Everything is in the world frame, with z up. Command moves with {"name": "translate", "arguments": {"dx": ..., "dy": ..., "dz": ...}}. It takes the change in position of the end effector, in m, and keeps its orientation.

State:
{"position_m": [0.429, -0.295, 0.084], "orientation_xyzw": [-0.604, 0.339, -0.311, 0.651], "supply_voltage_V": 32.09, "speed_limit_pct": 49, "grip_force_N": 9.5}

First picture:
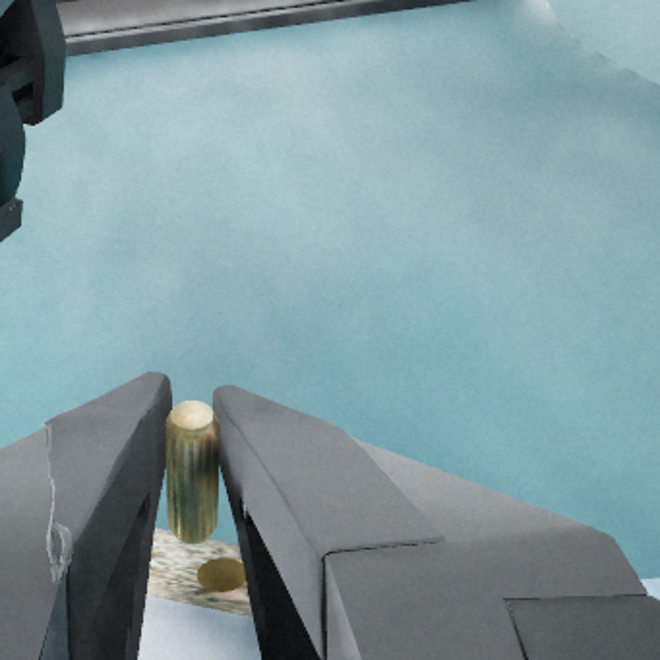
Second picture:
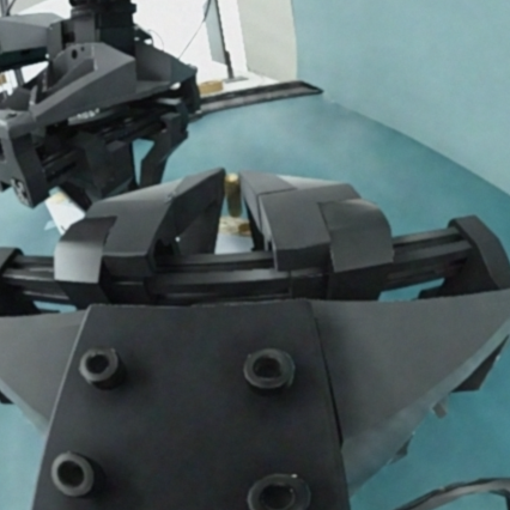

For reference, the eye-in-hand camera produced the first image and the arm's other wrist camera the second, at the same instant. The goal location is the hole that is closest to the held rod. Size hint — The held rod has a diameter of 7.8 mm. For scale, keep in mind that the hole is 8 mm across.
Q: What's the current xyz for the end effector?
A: [0.429, -0.295, 0.084]
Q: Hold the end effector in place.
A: {"name": "translate", "arguments": {"dx": 0.000, "dy": 0.000, "dz": 0.000}}
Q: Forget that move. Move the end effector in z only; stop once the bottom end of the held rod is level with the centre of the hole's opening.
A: {"name": "translate", "arguments": {"dx": 0.000, "dy": 0.000, "dz": -0.007}}
